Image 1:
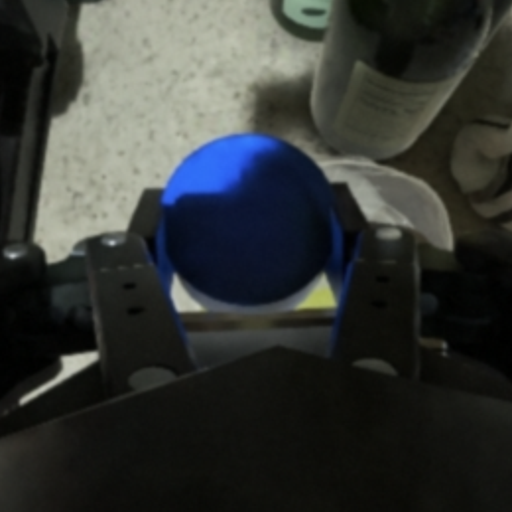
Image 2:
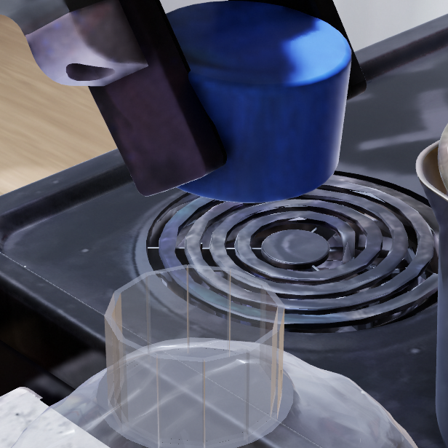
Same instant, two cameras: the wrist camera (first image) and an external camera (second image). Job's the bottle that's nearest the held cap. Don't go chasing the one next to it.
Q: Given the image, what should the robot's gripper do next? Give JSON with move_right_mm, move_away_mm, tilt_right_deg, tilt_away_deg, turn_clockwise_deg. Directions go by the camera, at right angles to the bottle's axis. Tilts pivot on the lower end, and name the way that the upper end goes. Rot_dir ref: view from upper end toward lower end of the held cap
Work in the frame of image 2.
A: {"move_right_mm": -8.9, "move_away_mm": -26.2, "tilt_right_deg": -3, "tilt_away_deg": 2, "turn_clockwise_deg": 0}
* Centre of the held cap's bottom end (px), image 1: (249, 245)
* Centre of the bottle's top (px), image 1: (330, 221)
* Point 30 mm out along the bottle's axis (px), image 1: (345, 196)
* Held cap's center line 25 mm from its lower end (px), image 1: (249, 216)
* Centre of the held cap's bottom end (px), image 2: (238, 154)
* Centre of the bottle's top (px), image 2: (195, 310)
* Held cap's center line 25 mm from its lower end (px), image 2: (247, 45)
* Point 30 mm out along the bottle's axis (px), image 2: (194, 179)
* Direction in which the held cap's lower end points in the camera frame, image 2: [-0.09, 0.84, 0.53]
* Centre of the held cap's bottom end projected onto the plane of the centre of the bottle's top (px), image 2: (238, 245)
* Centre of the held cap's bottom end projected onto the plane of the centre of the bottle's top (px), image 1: (248, 259)
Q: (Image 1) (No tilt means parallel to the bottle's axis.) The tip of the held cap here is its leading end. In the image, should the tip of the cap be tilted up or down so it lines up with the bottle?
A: up
